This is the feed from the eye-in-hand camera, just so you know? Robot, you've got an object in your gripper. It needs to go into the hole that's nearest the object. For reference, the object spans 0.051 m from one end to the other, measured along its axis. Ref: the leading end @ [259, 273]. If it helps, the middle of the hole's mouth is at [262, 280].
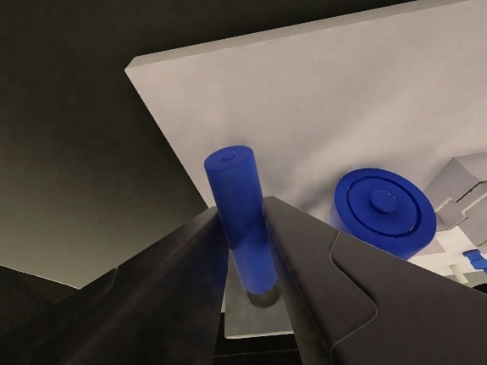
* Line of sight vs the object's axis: 35°
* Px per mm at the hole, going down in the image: 3.0
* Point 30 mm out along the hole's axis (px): [250, 259]
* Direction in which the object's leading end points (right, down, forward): [0.20, 0.91, 0.36]

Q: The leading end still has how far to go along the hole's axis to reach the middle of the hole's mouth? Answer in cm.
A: Unclear when looking along the axis: roughly 0.2 to 1.3 cm. A side view would settle it.
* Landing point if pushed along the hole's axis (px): [262, 279]

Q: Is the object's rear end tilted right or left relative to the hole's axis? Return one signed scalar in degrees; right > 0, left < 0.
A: -2

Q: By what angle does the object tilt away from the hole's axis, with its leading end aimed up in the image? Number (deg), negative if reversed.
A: -22

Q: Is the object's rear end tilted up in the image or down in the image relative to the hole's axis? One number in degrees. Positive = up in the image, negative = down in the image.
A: 22
